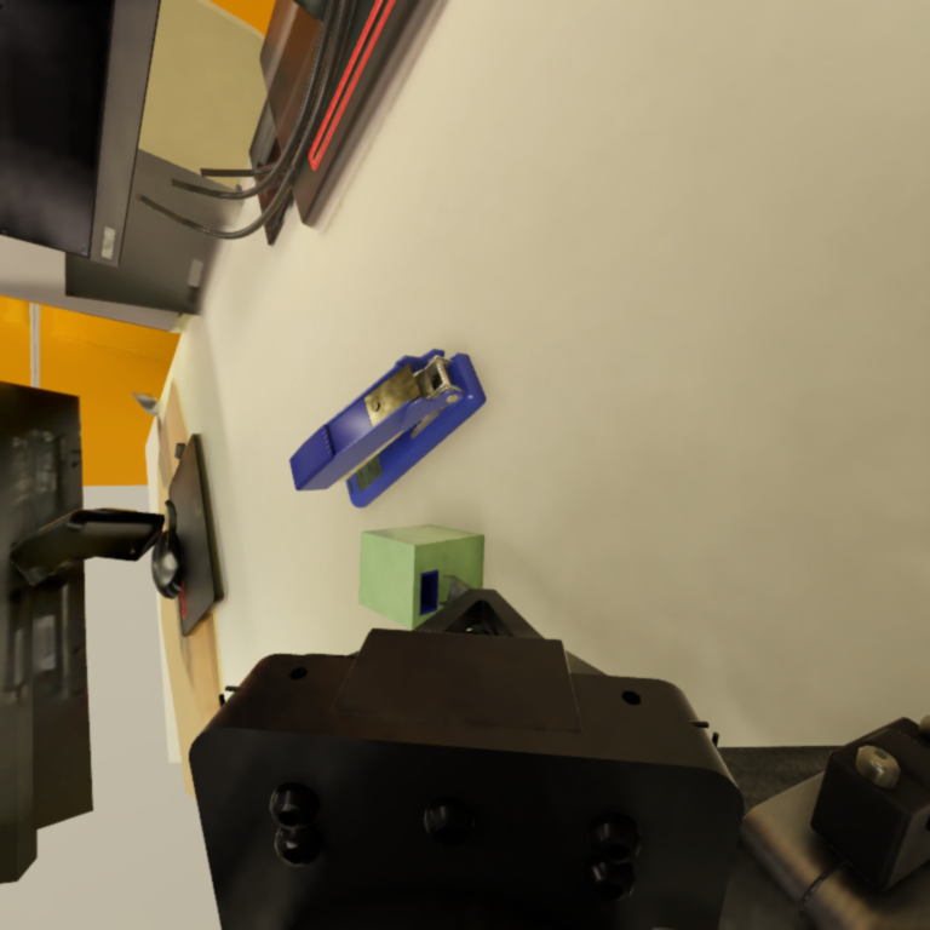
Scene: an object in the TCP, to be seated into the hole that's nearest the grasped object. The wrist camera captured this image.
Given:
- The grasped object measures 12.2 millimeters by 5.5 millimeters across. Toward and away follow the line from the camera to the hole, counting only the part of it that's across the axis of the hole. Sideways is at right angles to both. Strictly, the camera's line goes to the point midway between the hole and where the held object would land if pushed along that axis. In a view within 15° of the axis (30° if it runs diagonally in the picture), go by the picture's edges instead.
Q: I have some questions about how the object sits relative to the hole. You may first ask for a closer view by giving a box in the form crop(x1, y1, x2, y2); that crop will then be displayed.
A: crop(390, 530, 520, 660)
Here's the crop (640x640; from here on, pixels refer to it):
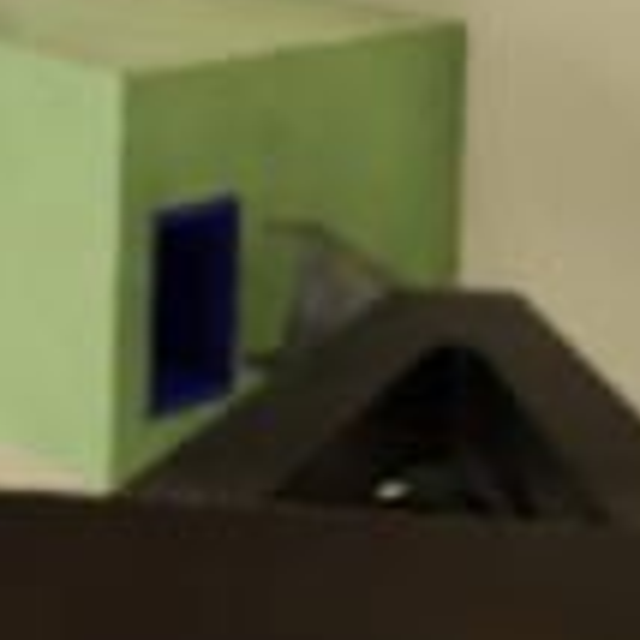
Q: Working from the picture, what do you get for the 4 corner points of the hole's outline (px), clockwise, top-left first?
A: (159, 226), (234, 209), (229, 382), (153, 405)
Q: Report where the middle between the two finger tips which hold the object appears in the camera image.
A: (451, 422)
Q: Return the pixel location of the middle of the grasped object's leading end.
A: (273, 288)
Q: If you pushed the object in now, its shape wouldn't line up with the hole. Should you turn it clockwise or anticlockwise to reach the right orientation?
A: Turn it anticlockwise.
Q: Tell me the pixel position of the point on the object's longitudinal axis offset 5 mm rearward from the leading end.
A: (309, 313)
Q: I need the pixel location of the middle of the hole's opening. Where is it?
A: (194, 305)
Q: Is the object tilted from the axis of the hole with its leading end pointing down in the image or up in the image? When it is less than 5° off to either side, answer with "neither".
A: Up
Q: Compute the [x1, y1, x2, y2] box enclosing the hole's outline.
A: [153, 209, 234, 405]
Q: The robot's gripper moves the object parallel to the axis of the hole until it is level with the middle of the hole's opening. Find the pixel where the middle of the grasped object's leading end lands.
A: (214, 268)
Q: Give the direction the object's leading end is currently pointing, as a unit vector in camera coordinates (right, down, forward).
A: [-0.64, -0.19, 0.75]
